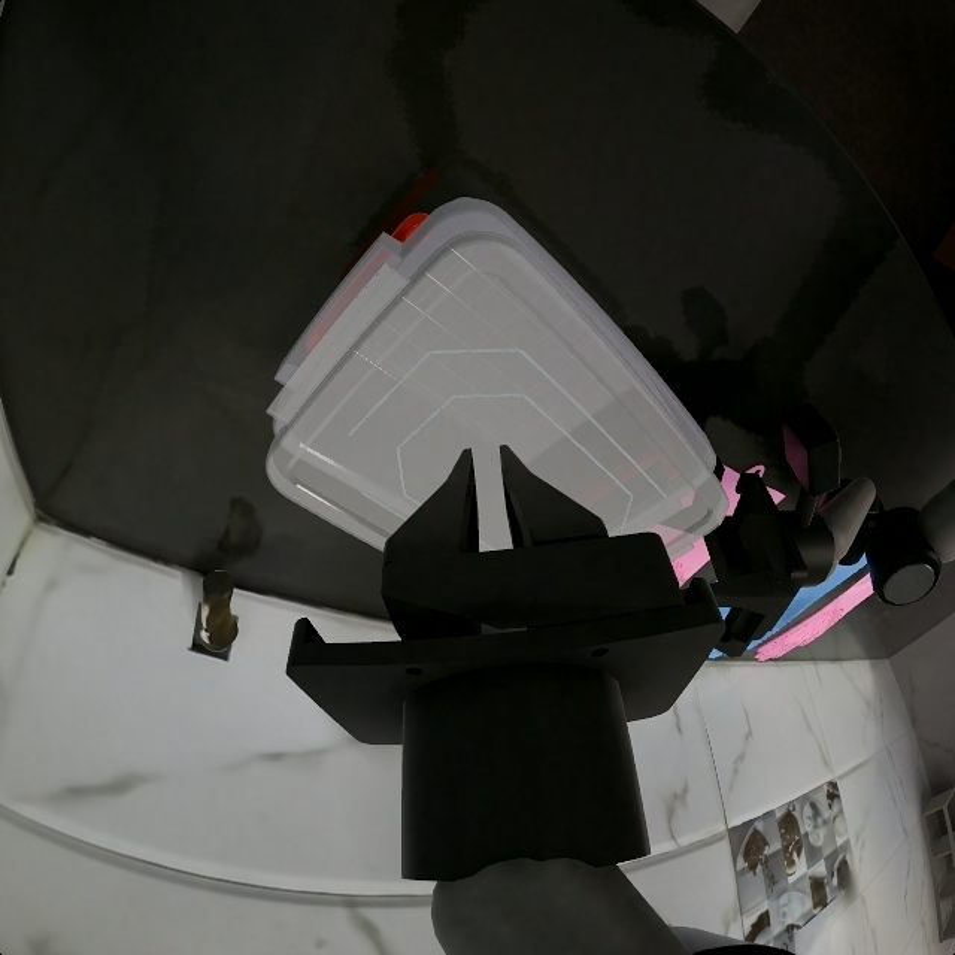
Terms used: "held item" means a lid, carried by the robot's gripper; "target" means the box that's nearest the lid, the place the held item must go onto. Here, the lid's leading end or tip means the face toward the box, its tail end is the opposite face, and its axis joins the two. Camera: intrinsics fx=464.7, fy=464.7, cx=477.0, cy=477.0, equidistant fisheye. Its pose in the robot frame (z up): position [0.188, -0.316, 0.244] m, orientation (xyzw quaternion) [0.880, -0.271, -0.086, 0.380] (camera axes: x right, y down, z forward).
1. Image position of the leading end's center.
[521, 485]
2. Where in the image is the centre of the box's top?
[517, 453]
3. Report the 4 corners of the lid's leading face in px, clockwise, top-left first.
[480, 206], [733, 501], [537, 619], [255, 463]
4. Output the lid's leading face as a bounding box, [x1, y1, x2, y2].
[255, 206, 733, 619]
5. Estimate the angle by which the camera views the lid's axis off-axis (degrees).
44°
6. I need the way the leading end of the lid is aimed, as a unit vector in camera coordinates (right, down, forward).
[-0.05, -0.67, 0.74]
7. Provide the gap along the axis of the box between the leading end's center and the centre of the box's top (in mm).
8.9 mm
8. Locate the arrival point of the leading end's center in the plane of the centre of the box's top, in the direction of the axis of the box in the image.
[519, 471]
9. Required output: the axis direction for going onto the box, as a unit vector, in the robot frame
[0.00, 0.00, -1.00]
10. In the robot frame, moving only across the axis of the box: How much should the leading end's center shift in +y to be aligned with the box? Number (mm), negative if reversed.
10.4
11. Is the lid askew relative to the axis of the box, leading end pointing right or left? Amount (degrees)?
Left, 1°
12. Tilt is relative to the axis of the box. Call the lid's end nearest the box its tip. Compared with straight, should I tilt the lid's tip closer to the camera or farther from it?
Closer to the camera.
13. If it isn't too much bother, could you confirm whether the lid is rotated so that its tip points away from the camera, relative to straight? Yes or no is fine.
Yes
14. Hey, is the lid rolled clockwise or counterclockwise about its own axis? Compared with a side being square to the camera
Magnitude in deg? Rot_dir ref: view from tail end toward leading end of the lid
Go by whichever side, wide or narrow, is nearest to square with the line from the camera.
Counterclockwise, 34°
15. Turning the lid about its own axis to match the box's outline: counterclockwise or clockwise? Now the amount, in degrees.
Counterclockwise, 1°
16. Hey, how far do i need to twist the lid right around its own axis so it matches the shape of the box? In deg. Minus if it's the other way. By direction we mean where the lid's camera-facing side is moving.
-1
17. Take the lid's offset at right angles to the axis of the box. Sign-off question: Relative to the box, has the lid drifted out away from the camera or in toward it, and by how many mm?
Out away from the camera, 11.5 mm
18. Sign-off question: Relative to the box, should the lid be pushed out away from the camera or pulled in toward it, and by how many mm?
In toward the camera, 11.5 mm
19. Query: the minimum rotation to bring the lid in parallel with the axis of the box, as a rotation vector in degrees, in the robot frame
[3, -2, 0]
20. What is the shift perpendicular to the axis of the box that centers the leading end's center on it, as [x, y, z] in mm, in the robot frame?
[4.8, 10.4, 0.0]
